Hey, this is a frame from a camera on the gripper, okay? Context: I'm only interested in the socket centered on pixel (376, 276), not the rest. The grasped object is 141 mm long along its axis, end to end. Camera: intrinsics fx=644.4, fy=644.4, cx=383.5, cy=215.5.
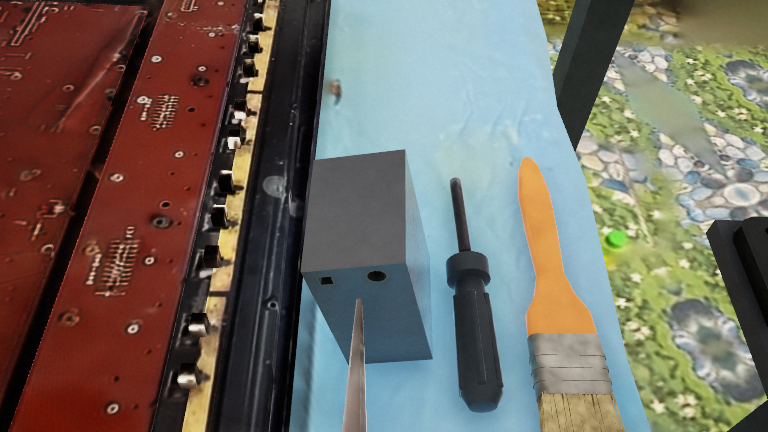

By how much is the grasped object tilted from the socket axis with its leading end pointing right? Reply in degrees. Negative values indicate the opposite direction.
-1

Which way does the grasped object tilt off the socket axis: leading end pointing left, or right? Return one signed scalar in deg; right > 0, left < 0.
-1

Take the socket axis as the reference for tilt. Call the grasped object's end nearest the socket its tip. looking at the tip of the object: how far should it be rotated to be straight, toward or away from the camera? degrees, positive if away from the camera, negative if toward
-12°

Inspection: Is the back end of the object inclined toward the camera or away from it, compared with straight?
The back end is inclined 12° toward the camera.

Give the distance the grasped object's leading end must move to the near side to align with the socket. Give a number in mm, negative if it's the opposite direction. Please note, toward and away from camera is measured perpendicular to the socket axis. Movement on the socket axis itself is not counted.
-4

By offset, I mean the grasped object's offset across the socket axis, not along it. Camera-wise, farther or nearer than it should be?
Nearer

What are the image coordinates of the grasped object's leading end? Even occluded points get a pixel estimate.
(359, 300)

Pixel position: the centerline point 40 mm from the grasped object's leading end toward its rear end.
(355, 399)

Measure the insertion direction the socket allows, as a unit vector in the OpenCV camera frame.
[0.02, -0.78, 0.62]

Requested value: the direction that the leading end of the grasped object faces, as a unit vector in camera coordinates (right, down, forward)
[0.00, -0.63, 0.77]

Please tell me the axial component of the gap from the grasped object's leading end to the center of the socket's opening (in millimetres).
13 mm

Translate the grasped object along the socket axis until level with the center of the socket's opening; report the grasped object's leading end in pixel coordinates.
(360, 270)
